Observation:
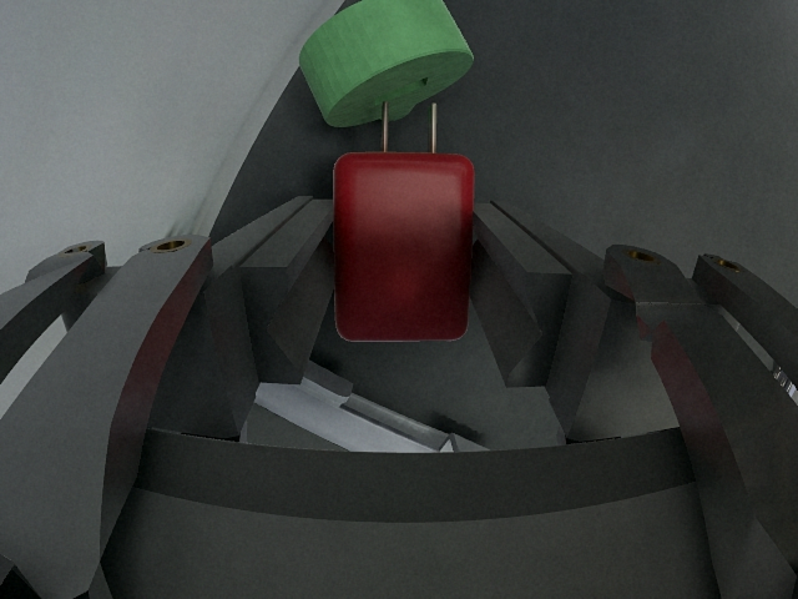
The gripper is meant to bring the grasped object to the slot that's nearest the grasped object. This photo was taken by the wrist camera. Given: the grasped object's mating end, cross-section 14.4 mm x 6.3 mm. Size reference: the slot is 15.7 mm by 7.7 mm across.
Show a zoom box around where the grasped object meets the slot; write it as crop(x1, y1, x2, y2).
crop(270, 0, 570, 300)
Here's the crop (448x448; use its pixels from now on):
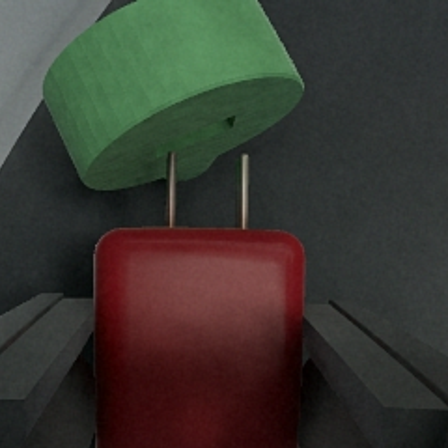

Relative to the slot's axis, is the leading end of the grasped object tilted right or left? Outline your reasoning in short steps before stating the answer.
Leading end at (207, 155)
50 mm back along its center line: (204, 427)
If it were straight, that would be at (317, 406)
The difference has a component of 111.9 px left
At about 5.4 px/mm, that's 111.9 / 5.4 = 20.7 mm
Its back end leans asin(20.7 / 50) = 24° that way, so its leading end points right
Final answer: Right

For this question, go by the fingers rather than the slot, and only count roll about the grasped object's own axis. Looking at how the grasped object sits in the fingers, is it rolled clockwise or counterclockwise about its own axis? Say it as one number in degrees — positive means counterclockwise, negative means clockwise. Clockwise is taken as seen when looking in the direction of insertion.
-3

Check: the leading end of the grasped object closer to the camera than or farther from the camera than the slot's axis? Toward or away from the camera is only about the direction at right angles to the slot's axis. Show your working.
Leading end at (207, 155), slot at (195, 136)
Gap along the axis ≈ 4.8 mm
Pushed straight in, it lands at (195, 132)
Its miss has a component of 3.4 px closer to the camera
Scale that way ≈ 1.47 px/mm
Offset = 3.4 / 1.47 = 2.3 mm
Final answer: Closer

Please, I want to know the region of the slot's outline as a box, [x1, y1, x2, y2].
[154, 115, 236, 158]

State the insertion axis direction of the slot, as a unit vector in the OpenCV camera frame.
[-0.41, -0.89, -0.21]

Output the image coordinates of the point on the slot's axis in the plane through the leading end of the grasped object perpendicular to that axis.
(206, 159)
